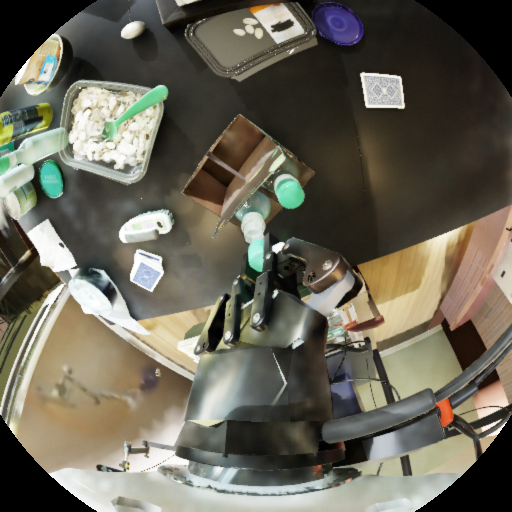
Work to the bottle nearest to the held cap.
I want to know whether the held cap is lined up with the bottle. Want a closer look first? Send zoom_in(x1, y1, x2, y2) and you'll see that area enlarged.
zoom_in(220, 200, 320, 300)
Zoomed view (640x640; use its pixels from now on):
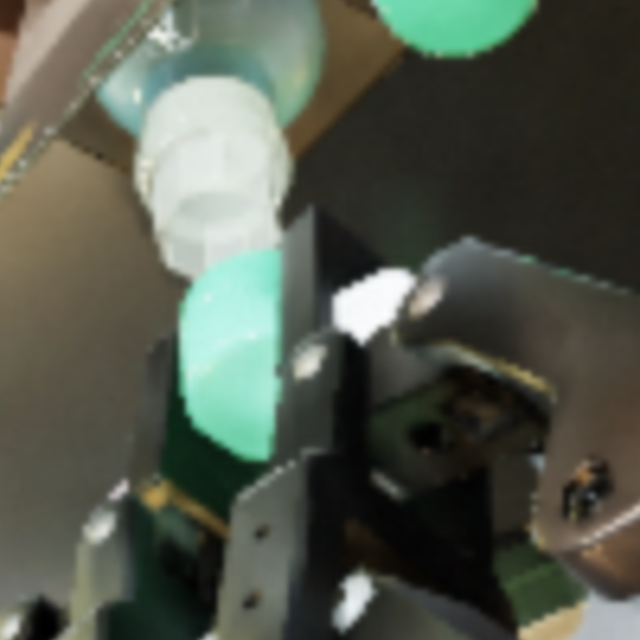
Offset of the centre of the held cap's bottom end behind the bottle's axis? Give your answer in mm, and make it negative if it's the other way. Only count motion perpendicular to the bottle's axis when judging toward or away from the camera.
5
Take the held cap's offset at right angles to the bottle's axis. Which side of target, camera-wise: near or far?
Far.
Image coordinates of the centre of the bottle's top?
x=217, y=233
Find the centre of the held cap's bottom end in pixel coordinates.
x=262, y=316
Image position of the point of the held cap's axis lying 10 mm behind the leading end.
x=267, y=357
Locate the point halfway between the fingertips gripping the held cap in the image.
x=277, y=319
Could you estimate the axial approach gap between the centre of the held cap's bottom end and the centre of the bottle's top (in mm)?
16 mm
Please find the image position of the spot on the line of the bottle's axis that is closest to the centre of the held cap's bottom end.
x=220, y=290
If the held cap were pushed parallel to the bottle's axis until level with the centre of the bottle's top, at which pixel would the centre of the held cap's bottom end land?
x=256, y=258
